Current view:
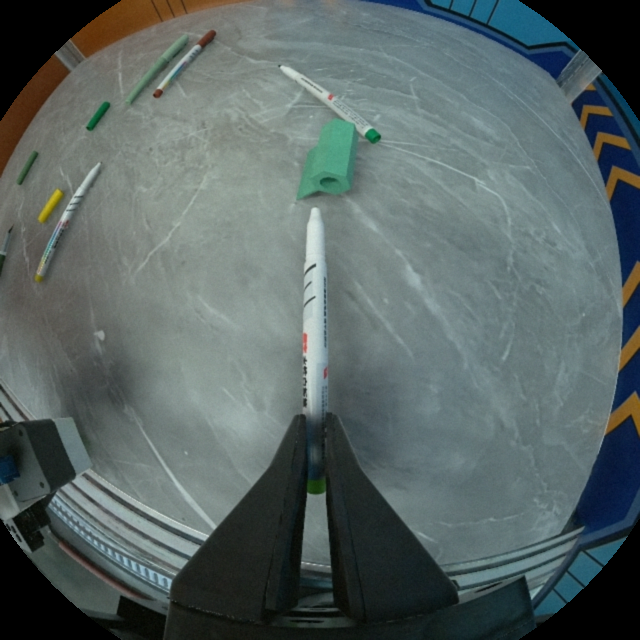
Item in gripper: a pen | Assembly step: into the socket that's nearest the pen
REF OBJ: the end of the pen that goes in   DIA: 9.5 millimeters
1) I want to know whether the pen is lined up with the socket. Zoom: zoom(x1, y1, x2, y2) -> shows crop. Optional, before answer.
zoom(270, 130, 410, 270)
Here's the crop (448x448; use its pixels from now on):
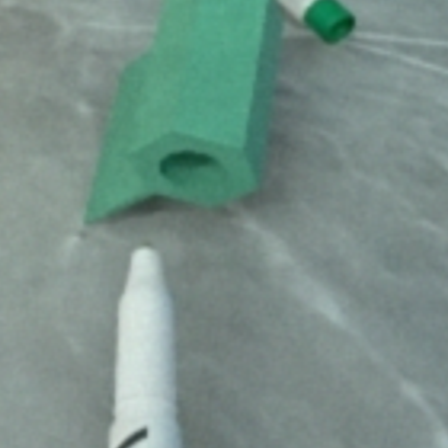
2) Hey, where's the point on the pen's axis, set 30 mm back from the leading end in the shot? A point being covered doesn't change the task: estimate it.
[145, 414]
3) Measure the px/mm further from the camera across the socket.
3.3
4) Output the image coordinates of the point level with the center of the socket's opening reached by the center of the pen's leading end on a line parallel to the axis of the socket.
[162, 164]
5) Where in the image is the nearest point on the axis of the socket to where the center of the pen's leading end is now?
[178, 250]
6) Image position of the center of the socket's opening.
[193, 171]
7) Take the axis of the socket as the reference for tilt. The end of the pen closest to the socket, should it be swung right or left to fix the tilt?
It should be swung right.
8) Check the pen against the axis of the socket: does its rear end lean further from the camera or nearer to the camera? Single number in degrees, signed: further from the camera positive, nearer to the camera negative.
-8
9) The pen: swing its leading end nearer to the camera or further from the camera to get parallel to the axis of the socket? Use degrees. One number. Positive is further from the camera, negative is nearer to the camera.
-8
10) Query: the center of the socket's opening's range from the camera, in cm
14.1 cm
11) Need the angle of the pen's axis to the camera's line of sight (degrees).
53°
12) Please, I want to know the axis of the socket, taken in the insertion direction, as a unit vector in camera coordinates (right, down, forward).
[0.16, -0.98, 0.08]
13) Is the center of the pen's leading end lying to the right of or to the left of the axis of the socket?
left
